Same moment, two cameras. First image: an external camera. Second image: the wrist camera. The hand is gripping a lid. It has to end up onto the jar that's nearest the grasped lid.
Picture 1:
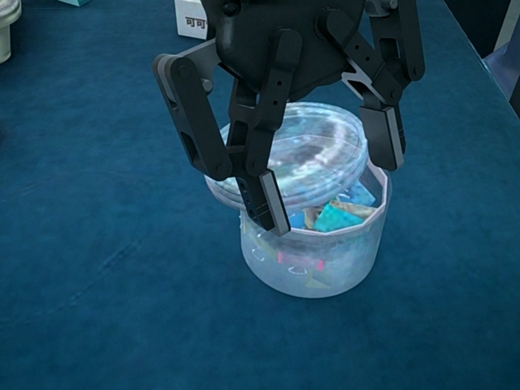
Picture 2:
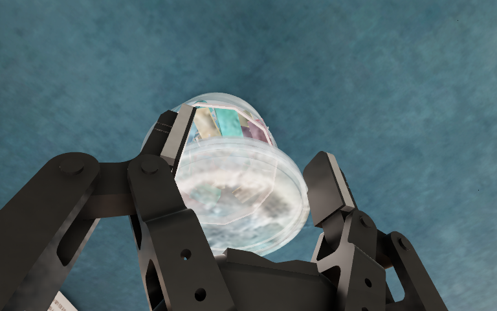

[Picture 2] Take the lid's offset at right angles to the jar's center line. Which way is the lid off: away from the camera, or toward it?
away

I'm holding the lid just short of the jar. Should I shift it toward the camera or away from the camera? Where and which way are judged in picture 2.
I should shift it toward the camera.

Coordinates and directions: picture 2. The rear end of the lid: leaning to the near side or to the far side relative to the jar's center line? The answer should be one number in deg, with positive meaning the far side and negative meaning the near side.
13

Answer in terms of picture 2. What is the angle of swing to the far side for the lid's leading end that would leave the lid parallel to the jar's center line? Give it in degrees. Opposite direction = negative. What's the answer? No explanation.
13

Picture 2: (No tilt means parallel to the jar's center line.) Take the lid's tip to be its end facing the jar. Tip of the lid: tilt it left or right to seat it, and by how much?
Right by 3°

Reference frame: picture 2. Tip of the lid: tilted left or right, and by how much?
Left by 3°
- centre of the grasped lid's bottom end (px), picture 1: (285, 160)
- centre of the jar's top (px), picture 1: (315, 179)
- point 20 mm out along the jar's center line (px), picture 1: (317, 155)
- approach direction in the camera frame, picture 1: [-0.01, 0.71, 0.70]
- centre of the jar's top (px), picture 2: (212, 171)
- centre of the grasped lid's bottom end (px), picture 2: (228, 203)
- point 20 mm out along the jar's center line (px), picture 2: (208, 185)
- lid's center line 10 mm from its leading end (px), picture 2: (228, 215)
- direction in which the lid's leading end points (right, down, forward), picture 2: [-0.08, -0.56, 0.82]
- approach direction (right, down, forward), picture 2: [-0.06, -0.35, 0.93]
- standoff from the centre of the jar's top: 16.4 mm
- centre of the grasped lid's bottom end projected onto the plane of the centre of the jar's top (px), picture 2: (229, 190)
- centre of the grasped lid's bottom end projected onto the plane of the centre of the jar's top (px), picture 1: (284, 179)

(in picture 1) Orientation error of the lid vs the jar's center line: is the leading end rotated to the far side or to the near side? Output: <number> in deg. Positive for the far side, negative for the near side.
-6

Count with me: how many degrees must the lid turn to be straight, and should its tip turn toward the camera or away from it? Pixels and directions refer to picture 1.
6 degrees, away from the camera.

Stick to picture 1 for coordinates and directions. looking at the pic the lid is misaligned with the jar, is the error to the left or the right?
to the left

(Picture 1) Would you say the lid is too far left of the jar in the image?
Yes
